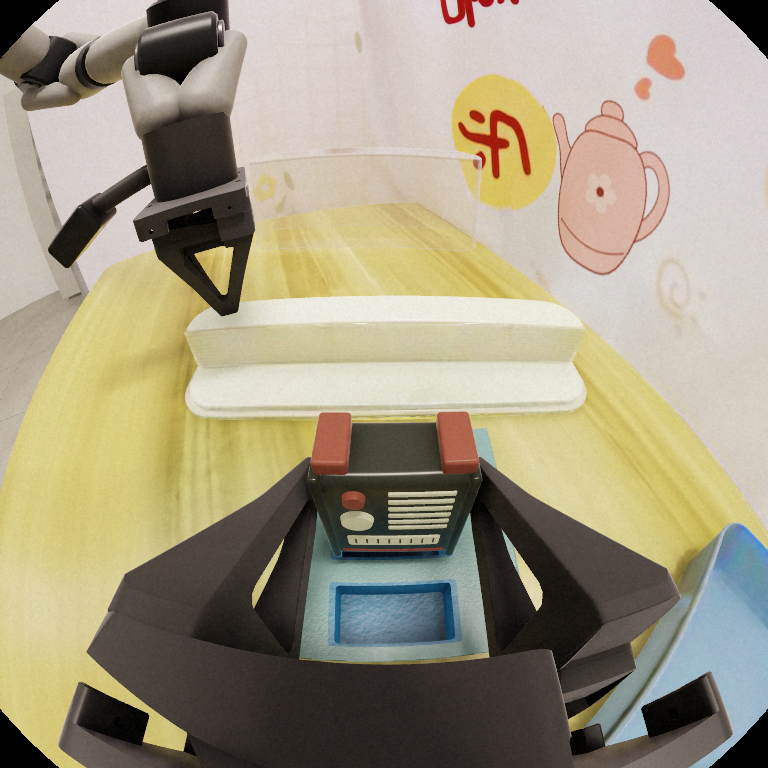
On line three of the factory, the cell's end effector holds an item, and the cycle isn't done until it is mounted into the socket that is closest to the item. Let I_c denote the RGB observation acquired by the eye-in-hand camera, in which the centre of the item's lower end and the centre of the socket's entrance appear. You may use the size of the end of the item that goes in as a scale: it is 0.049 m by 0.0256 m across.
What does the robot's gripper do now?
Swing the item's top 4° towards the camera, pivoting on its lower end. Move the item 0.7 mm left and 5.3 mm away from the camera. Then push it straight in.
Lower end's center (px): (392, 531)
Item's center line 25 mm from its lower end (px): (393, 503)
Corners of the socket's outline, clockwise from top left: (339, 505), (441, 503), (447, 554), (336, 556)
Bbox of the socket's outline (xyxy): [336, 503, 447, 556]
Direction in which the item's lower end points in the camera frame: [0.01, 0.76, 0.65]
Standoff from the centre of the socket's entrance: 12.1 mm
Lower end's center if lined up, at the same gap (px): (392, 520)
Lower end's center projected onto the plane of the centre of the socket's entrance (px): (392, 541)
